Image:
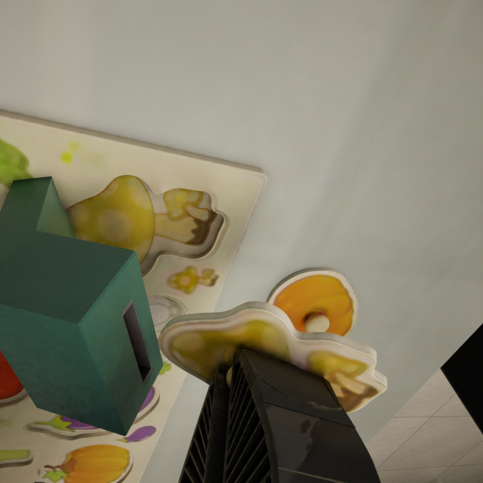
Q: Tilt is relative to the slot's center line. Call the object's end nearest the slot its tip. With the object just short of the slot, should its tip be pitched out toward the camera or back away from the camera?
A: Back away from the camera
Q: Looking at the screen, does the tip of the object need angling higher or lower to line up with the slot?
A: Higher
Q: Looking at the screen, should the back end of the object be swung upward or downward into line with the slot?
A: downward
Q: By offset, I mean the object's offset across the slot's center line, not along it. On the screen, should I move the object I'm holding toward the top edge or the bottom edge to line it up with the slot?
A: bottom
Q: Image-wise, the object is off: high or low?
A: High
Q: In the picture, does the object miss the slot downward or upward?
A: It misses upward in the picture.
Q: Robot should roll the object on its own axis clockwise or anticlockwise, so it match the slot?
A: clockwise
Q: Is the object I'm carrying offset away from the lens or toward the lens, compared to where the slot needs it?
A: It's offset away from the lens.
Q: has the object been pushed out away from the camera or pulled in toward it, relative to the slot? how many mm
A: pushed out away from the camera, 2.5 mm
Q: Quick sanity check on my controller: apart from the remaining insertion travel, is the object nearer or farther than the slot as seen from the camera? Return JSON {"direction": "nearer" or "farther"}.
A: {"direction": "farther"}
